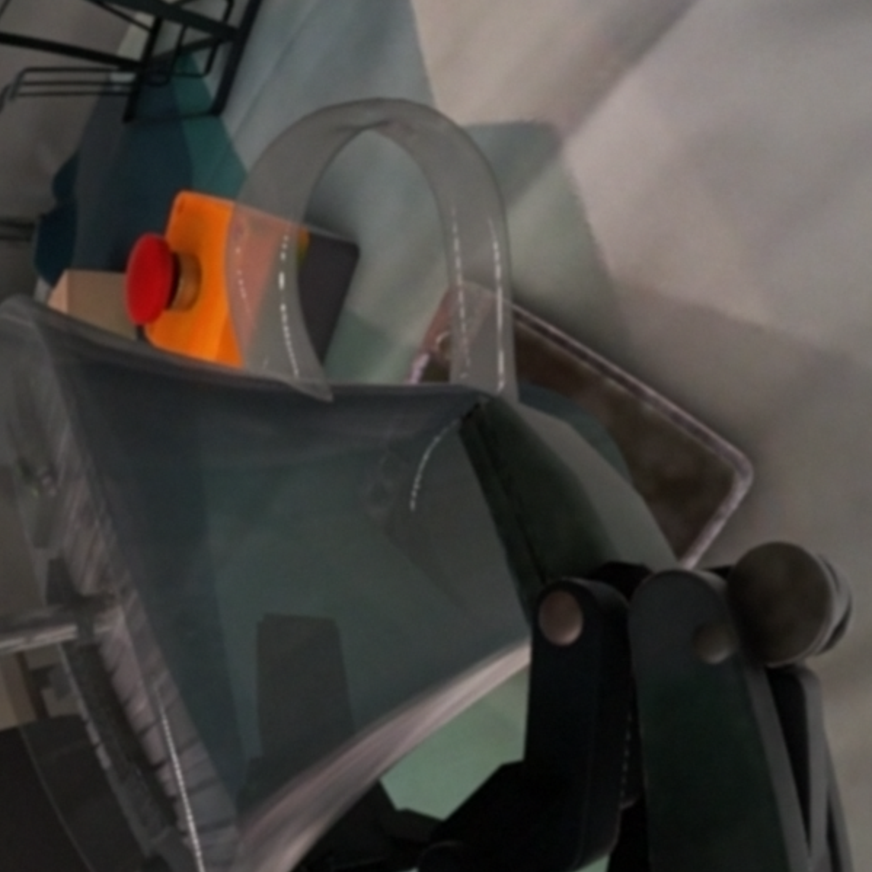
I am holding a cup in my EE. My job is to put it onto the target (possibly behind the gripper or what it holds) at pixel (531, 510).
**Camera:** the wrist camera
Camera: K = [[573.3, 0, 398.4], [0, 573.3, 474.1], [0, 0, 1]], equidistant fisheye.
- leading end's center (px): x=516, y=512
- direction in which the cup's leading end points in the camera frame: [0.65, -0.10, 0.76]
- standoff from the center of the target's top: 0.0287 m
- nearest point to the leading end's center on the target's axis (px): x=483, y=525
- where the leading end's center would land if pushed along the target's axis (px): x=560, y=499
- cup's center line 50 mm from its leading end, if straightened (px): x=395, y=547
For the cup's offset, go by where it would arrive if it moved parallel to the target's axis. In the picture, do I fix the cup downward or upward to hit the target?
Fix it downward in the picture.
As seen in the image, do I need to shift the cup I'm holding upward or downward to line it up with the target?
downward
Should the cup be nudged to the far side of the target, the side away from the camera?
Yes
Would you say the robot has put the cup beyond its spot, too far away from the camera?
No
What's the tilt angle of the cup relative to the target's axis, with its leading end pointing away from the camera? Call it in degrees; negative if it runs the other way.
1
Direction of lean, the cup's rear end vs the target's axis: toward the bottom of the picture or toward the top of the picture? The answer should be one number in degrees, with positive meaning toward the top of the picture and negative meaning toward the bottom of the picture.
-1
